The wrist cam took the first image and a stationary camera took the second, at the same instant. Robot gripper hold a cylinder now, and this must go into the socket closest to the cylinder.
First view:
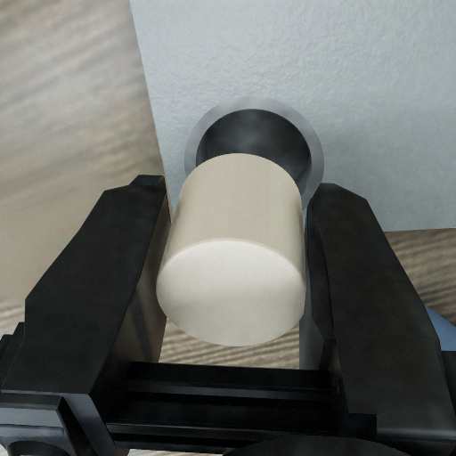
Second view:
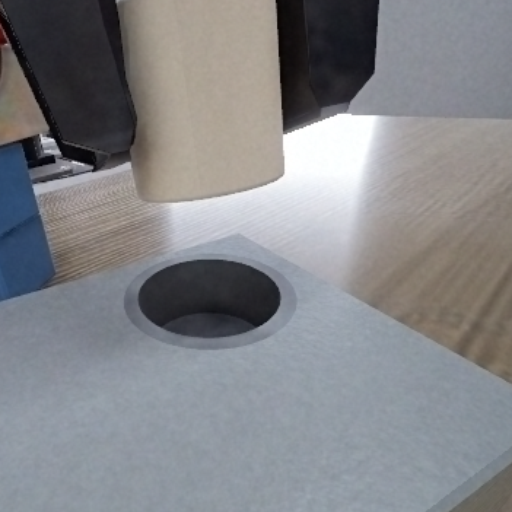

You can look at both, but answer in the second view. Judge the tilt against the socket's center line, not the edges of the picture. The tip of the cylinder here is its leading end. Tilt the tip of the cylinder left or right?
Left
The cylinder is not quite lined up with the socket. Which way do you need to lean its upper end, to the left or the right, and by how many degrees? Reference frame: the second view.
To the right, 7°
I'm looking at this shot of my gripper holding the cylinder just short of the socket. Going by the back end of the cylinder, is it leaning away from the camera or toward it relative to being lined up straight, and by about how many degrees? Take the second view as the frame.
Away from the camera, 8°
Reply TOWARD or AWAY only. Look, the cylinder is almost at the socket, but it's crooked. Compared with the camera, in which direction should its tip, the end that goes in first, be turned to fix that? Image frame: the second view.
AWAY
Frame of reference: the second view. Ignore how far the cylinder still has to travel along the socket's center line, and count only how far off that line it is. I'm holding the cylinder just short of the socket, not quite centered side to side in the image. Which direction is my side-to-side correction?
Leftward.
